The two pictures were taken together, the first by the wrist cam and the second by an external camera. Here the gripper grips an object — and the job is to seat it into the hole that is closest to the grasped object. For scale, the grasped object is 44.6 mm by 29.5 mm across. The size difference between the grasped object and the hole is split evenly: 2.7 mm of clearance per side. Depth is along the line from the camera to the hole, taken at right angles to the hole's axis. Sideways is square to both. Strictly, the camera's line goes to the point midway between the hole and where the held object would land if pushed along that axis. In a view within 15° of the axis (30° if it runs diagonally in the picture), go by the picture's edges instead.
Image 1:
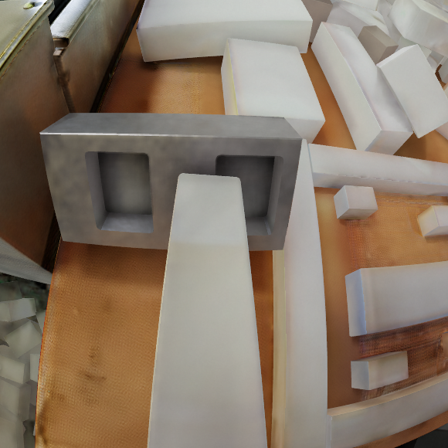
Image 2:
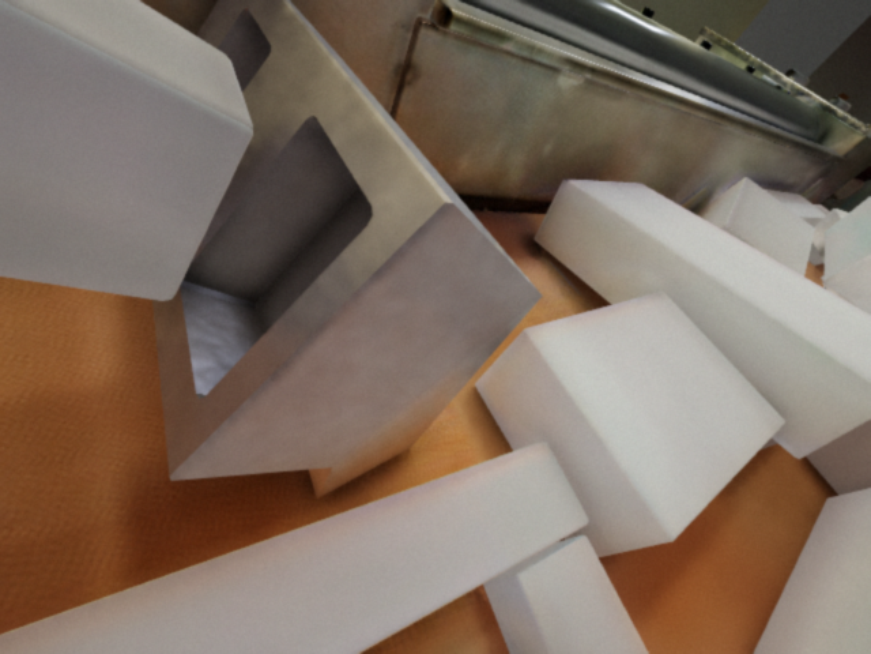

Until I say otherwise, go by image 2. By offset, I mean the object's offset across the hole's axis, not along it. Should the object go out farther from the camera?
No

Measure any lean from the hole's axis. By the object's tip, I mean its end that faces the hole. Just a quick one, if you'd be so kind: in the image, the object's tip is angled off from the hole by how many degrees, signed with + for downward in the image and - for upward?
-9°

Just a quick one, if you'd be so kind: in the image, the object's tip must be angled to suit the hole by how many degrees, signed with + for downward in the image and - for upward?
+9°

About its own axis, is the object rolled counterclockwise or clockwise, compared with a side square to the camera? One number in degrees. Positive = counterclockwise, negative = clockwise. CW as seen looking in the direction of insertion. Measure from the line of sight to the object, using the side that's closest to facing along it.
-30

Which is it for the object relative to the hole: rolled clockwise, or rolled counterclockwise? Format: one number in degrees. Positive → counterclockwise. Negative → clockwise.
-3

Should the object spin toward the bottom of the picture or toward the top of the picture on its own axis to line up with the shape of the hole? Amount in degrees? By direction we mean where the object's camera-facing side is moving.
Up, 3 degrees

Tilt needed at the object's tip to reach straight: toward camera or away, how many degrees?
Away, 6°

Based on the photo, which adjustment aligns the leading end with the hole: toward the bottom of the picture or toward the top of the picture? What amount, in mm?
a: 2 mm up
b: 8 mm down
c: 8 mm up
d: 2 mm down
b

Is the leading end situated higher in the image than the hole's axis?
Yes
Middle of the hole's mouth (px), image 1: (246, 198)
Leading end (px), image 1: (206, 207)
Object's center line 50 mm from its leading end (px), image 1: (204, 291)
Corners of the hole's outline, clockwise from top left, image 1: (215, 154), (284, 156), (272, 235), (212, 235)
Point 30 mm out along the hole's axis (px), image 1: (254, 232)
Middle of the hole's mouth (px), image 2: (256, 254)
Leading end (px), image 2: (202, 185)
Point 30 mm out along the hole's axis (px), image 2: (43, 161)
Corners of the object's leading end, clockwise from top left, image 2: (234, 57), (259, 130), (173, 305), (166, 221)
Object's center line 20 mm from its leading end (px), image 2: (73, 138)
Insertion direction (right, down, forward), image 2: [0.53, 0.24, 0.81]
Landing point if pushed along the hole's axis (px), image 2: (230, 200)
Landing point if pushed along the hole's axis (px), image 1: (206, 201)

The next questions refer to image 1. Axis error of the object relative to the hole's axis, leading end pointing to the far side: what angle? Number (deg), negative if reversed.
-10

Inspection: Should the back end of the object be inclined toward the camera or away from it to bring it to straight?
The back end should be inclined 10° toward the camera.
